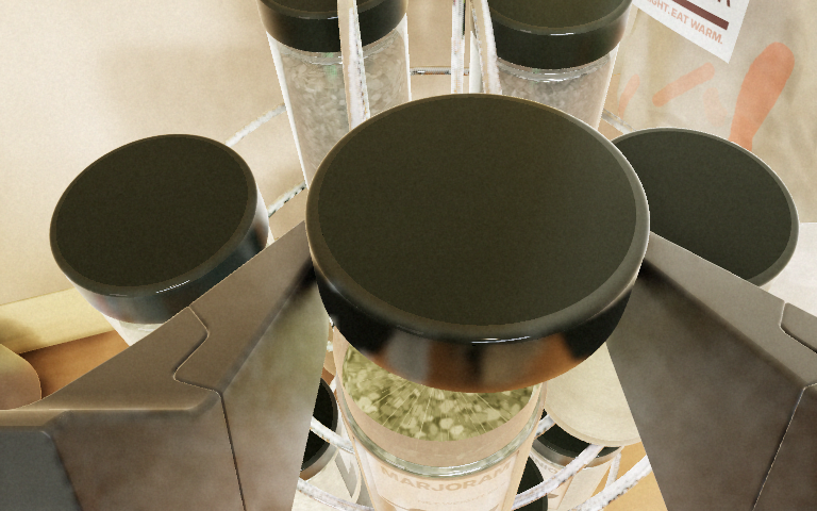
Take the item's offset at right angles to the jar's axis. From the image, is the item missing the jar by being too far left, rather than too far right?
No
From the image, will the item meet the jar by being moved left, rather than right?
Yes
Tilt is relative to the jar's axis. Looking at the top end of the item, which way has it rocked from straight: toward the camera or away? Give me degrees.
Away from the camera, 5°
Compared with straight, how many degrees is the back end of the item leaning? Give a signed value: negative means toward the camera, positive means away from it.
+5°
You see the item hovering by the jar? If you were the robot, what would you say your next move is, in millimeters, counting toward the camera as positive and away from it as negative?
-3.0 mm
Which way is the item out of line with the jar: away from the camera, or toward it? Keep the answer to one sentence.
It is out of line toward the camera.
